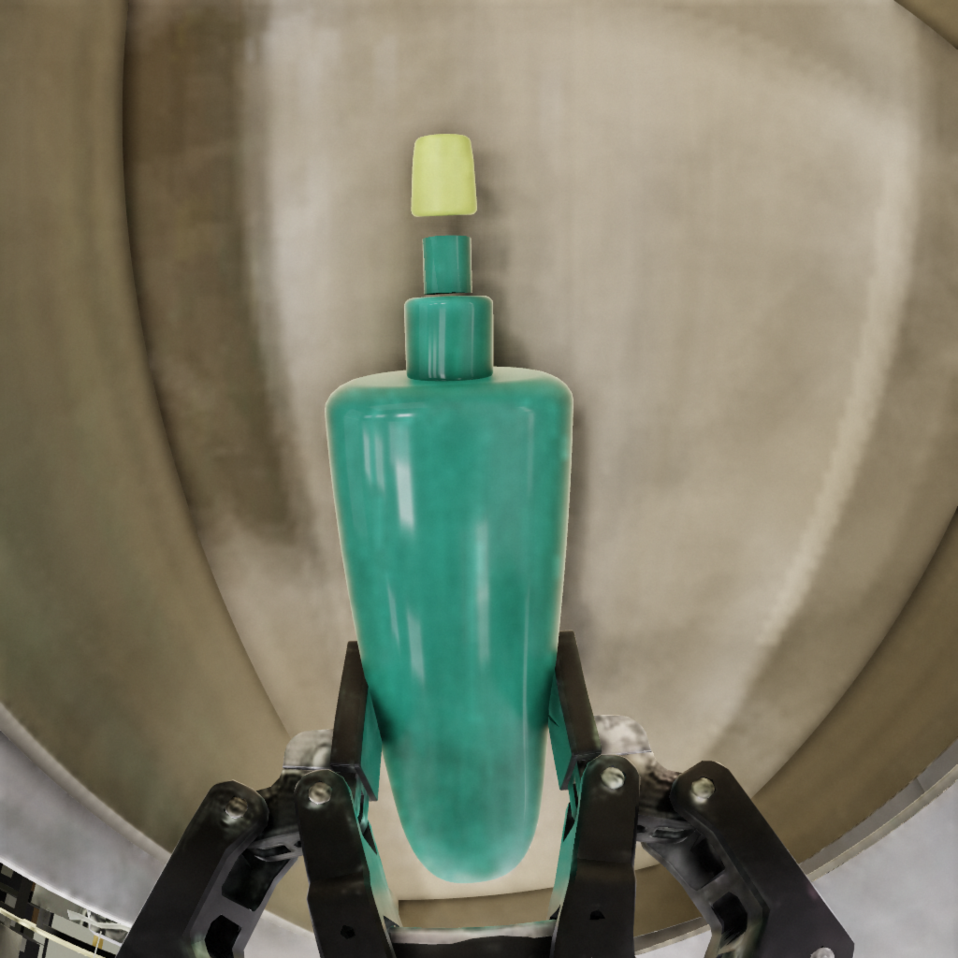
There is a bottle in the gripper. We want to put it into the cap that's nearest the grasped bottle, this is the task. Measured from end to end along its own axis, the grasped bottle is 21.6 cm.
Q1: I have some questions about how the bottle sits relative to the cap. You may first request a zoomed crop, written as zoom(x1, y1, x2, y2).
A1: zoom(320, 190, 510, 380)
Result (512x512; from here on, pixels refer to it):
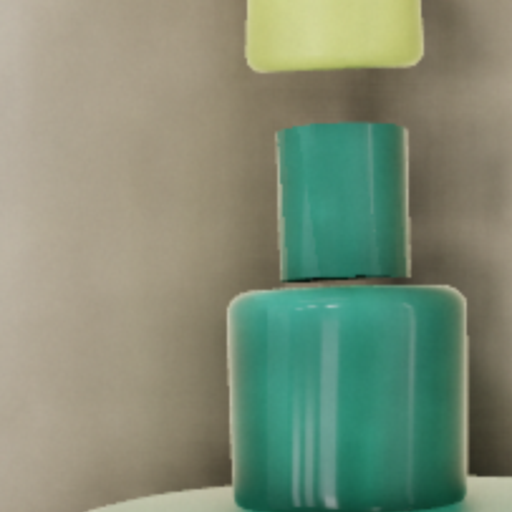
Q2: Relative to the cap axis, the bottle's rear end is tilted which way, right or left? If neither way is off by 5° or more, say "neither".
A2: neither
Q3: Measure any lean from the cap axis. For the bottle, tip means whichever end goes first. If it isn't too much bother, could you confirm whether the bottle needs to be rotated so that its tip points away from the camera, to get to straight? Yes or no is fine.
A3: No
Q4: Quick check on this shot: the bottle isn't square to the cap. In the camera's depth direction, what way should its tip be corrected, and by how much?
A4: Toward the camera, 11°
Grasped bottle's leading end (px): (341, 131)
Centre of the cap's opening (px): (335, 68)
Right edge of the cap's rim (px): (408, 66)
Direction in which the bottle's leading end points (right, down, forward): [-0.02, -0.94, -0.35]
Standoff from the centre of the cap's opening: 4.3 mm
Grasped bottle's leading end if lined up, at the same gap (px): (337, 129)
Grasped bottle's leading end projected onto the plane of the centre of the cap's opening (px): (339, 68)
